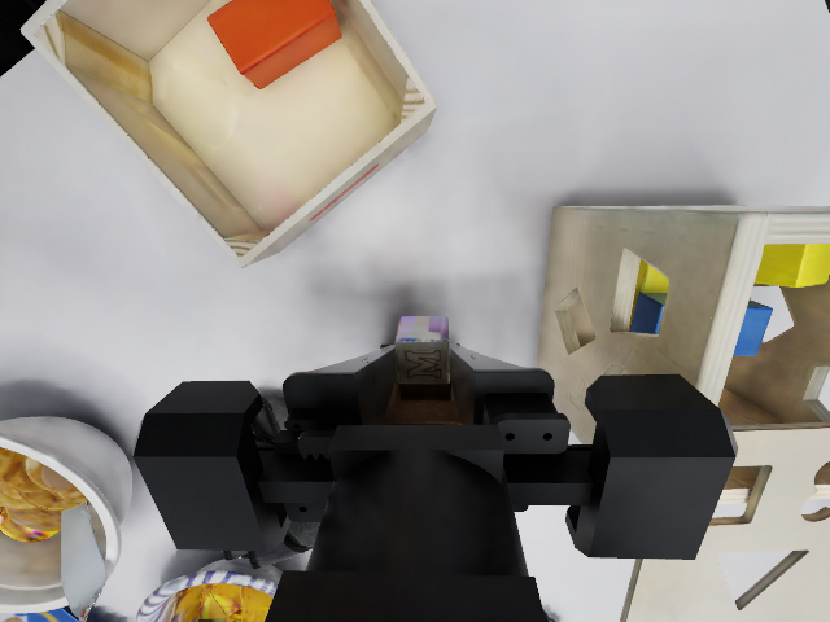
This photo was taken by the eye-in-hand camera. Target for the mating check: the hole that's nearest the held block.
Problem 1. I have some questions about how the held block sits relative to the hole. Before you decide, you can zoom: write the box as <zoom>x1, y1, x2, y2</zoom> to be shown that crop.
<zoom>360, 290, 490, 420</zoom>
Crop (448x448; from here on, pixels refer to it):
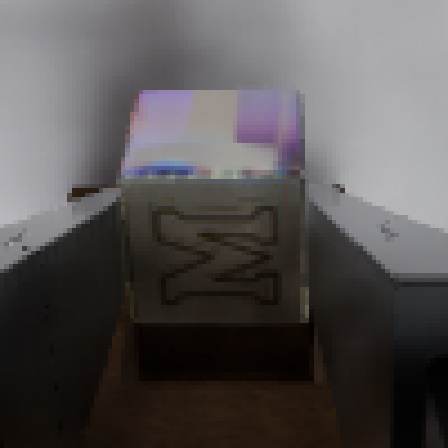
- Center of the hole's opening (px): (222, 330)
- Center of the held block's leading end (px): (222, 274)
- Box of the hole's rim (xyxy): [116, 285, 324, 382]
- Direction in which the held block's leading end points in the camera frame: [0.05, 0.89, 0.46]
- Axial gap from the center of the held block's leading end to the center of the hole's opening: 5.5 mm
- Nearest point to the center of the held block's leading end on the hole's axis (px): (221, 301)
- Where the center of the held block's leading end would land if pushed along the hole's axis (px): (222, 301)
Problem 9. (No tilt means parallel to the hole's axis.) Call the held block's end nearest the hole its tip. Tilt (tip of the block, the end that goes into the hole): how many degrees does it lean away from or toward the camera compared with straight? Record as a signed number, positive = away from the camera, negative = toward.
10°
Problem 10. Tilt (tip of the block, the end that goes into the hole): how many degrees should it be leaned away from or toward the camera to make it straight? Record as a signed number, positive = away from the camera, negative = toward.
-10°
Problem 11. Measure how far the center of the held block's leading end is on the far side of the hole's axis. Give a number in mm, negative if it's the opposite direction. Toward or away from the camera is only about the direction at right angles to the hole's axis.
10.2
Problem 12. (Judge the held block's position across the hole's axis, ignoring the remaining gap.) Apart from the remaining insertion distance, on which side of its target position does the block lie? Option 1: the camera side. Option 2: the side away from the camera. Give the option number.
2
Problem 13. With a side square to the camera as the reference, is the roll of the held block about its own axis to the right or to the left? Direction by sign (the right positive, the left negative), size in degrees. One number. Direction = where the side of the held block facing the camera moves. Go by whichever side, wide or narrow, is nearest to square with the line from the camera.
-4
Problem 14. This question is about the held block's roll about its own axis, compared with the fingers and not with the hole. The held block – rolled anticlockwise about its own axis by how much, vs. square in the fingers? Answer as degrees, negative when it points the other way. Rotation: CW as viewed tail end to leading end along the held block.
-1
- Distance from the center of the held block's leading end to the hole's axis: 10.2 mm
